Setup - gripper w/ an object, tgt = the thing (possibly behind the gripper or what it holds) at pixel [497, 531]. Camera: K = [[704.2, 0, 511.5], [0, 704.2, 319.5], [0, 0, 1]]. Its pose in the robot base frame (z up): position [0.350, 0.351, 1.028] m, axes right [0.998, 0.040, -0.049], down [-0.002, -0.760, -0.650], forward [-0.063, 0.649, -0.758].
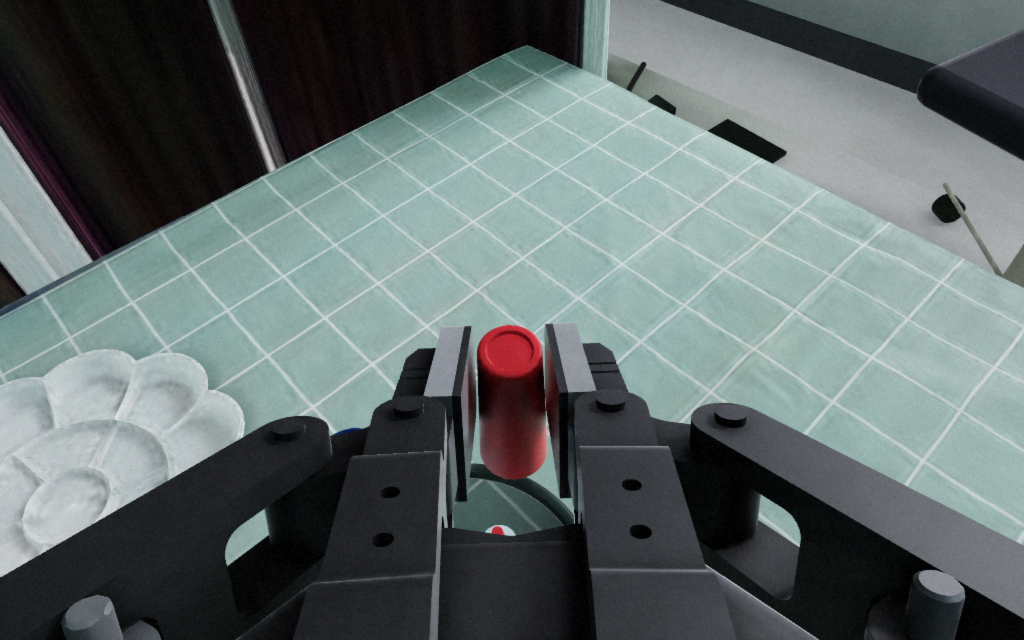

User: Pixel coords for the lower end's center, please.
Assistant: (513, 448)
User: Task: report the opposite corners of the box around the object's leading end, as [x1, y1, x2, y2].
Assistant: [479, 418, 547, 479]
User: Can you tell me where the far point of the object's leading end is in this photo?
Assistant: (509, 418)
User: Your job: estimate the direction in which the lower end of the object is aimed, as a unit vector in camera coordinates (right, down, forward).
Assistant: [0.02, 0.60, 0.80]
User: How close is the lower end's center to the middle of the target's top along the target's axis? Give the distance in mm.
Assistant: 24 mm
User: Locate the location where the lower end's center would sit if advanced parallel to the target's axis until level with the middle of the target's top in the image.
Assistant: (517, 492)
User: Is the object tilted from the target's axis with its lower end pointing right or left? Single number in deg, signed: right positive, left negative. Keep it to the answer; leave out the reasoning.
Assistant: -1.1
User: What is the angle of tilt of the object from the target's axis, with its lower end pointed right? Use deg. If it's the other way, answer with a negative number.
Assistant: -1.1
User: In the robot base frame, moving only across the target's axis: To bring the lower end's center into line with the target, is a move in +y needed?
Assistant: no
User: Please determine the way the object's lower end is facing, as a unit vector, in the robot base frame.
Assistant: [-0.03, 0.07, -1.00]
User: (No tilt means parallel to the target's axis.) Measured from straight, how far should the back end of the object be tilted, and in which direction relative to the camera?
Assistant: 4.2°, away from the camera
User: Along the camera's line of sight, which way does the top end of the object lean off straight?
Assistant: Toward the camera
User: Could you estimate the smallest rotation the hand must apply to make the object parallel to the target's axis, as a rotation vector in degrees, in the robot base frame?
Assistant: [-4, -2, 0]
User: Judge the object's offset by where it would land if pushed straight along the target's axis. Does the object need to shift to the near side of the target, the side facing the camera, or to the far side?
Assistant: near
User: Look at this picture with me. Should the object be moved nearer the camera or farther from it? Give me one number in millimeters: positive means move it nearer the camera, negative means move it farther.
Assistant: +11 mm
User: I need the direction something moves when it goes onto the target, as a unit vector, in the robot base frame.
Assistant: [0.00, 0.00, -1.00]
